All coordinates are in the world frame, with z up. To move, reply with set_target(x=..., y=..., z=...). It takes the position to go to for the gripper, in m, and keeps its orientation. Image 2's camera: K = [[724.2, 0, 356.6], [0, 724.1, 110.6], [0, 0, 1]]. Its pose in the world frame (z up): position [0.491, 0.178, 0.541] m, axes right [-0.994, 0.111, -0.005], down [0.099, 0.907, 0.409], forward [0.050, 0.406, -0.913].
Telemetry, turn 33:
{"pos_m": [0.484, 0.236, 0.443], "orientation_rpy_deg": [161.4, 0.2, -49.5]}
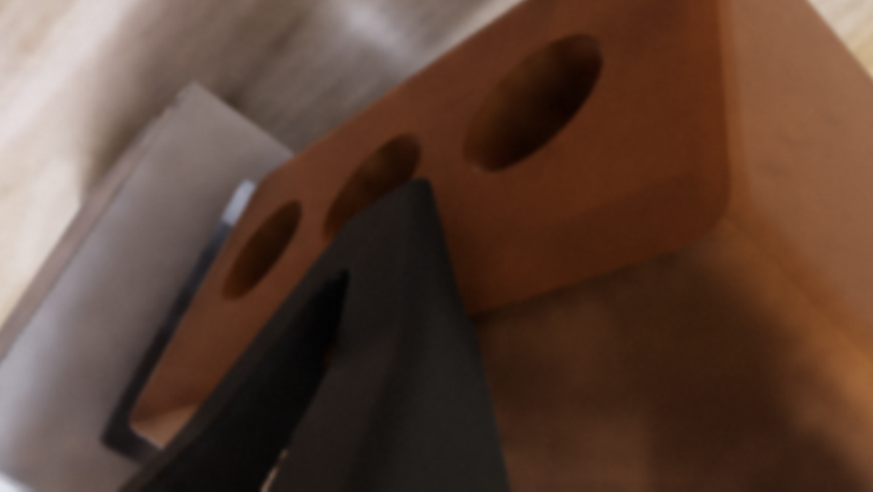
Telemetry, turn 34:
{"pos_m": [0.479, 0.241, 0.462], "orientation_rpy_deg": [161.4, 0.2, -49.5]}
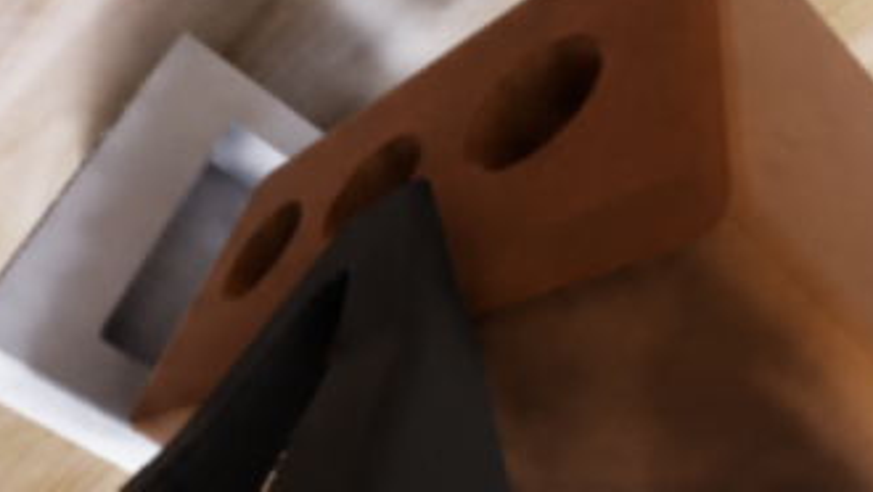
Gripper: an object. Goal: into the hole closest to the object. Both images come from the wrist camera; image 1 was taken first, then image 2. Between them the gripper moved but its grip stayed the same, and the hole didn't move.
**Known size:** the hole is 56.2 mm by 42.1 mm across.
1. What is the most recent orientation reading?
[161.4, 0.2, -49.5]
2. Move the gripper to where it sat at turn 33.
set_target(x=0.484, y=0.236, z=0.443)
